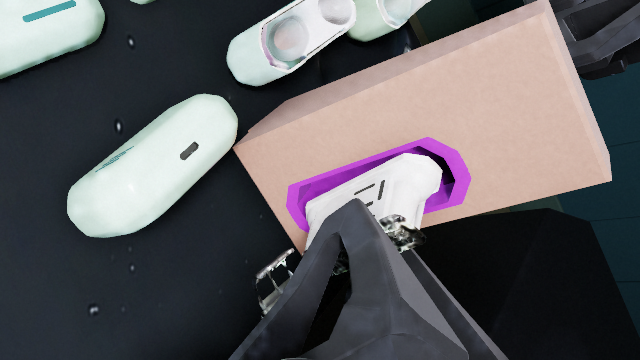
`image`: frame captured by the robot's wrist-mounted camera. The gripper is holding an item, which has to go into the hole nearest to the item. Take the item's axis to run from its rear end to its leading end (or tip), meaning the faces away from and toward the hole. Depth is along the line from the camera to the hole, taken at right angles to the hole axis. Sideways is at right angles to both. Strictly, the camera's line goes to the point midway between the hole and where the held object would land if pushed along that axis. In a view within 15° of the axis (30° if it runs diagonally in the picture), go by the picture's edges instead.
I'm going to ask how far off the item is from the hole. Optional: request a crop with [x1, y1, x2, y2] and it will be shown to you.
[240, 60, 540, 360]
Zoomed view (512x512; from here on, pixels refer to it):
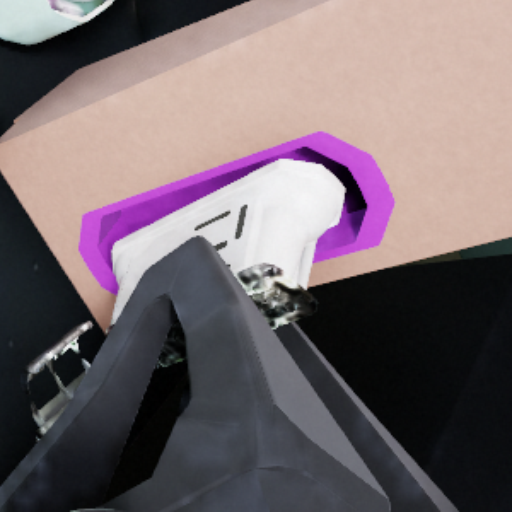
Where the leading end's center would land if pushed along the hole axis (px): (226, 217)

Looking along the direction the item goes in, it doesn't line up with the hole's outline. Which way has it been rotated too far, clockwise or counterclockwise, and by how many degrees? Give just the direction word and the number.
counterclockwise 10

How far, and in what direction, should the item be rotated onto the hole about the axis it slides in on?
10 degrees clockwise

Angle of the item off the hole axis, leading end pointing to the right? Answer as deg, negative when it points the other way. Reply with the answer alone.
-13

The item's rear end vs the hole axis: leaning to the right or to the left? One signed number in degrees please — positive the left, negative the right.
-13
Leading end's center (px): (220, 228)
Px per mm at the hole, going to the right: 4.9
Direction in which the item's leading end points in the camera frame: [0.23, -0.73, 0.65]
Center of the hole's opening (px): (221, 228)
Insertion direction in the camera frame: [0.37, -0.50, 0.78]

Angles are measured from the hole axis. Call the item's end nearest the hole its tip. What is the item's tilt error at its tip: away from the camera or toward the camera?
The tip is off by 12° toward the camera.

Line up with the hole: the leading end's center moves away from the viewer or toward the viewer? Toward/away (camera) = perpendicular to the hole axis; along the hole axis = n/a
Away
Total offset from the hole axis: 3.2 mm
